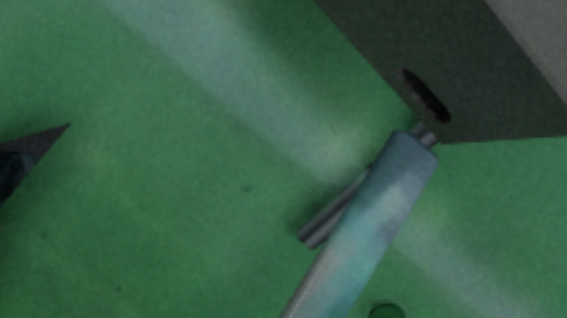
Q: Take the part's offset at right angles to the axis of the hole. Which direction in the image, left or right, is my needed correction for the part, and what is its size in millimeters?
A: Left, 4.0 mm
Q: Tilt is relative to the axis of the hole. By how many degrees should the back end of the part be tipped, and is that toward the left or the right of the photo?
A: 8°, toward the left.
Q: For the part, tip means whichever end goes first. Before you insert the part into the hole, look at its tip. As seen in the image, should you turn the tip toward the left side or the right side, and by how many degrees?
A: The right side, 8 degrees
